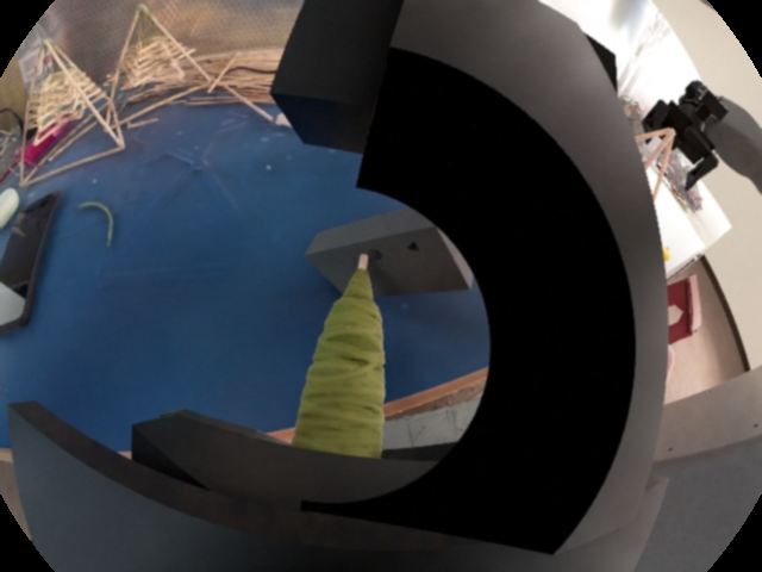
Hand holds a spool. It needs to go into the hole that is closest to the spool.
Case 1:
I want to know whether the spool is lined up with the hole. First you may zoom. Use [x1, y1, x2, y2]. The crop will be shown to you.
[290, 190, 410, 310]
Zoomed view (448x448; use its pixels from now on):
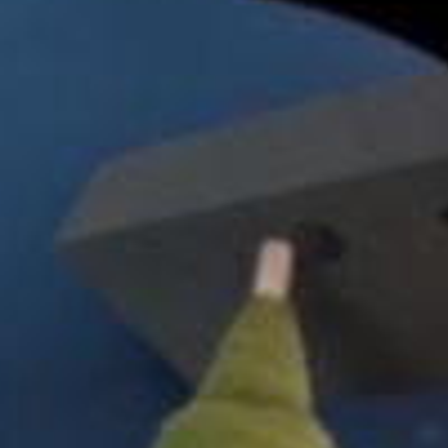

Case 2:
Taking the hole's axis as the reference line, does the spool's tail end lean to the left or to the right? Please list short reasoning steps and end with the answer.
Leading end at [277, 247]
20 mm back along its center line: [258, 368]
If it were straight, that would be at [226, 359]
The difference has a component of 33.0 px to the right
At about 7.62 px/mm, that's 33.0 / 7.62 = 4.3 mm
Its tail end leans asin(4.3 / 20) = 12° that way, so its leading end points to the left
Answer: Right

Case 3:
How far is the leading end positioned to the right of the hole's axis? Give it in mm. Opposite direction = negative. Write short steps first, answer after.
Leading end at [277, 247], hole at [316, 241]
Gap along the axis ≈ 1.1 mm
Pushed straight in, it lands at [280, 241]
Its miss has a component of 33.1 px to the left
Scale that way ≈ 7.14 px/mm
Offset = 33.1 / 7.14 = 4.6 mm
Answer: -4.6

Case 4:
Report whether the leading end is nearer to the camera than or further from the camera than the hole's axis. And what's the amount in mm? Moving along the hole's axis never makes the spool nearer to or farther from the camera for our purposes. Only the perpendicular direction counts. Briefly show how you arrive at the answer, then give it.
Leading end at [277, 247], hole at [316, 241]
Gap along the axis ≈ 1.1 mm
Pushed straight in, it lands at [280, 241]
Its miss has a component of 14.7 px further from the camera
Scale that way ≈ 4.19 px/mm
Offset = 14.7 / 4.19 = 3.5 mm
Answer: 3.5 mm further
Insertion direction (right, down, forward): [0.31, -0.80, 0.52]
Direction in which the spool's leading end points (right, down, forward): [0.09, -0.85, 0.51]
